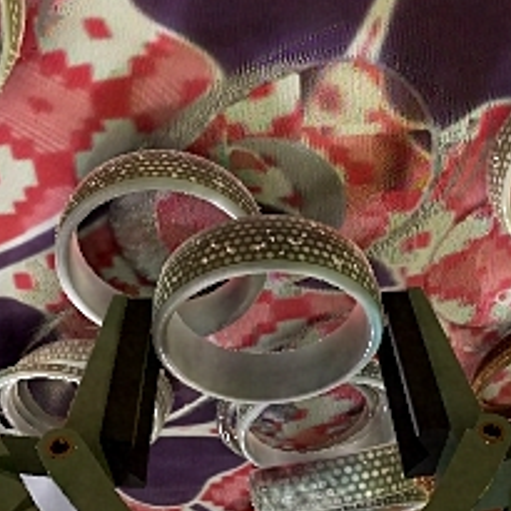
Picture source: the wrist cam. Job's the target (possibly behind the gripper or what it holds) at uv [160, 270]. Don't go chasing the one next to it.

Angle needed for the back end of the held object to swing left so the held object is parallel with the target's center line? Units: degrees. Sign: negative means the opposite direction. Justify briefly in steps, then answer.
Leading end at (266, 294)
10 mm back along its center line: (267, 320)
If it were straight, that would be at (269, 317)
The difference has a component of 2.1 px left
At about 3.5 px/mm, that's 2.1 / 3.5 = 0.6 mm
Its back end leans asin(0.6 / 10) = 3° that way, so its leading end points right
Final answer: -3

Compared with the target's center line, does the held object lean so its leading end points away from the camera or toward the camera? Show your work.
If it were straight, the held object would be seen about 42° from end-on
It's seen about 48° from end-on
Its back end leans 48 - 42 = 6° away from the camera, so its leading end points toward the camera
Final answer: Toward

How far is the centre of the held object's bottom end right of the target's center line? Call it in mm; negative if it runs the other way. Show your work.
Leading end at (266, 294), target at (160, 270)
Gap along the axis ≈ 5.6 mm
Pushed straight on, it lands at (264, 282)
Its miss has a component of 103.9 px right
Scale that way ≈ 3.33 px/mm
Offset = 103.9 / 3.33 = 31.2 mm
Final answer: 31.2

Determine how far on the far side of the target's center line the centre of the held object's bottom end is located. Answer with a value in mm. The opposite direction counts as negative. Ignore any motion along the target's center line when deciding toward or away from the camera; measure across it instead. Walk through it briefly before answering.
Leading end at (266, 294), target at (160, 270)
Gap along the axis ≈ 5.6 mm
Pushed straight on, it lands at (264, 282)
Its miss has a component of 14.8 px away from the camera
Scale that way ≈ 2.52 px/mm
Offset = 14.8 / 2.52 = 5.9 mm
Final answer: 5.9
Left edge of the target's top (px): (54, 271)
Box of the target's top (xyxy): [54, 179, 266, 344]
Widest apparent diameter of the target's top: 213 px
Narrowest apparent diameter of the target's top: 164 px
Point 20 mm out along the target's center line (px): (157, 316)
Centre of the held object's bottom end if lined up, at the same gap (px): (159, 283)
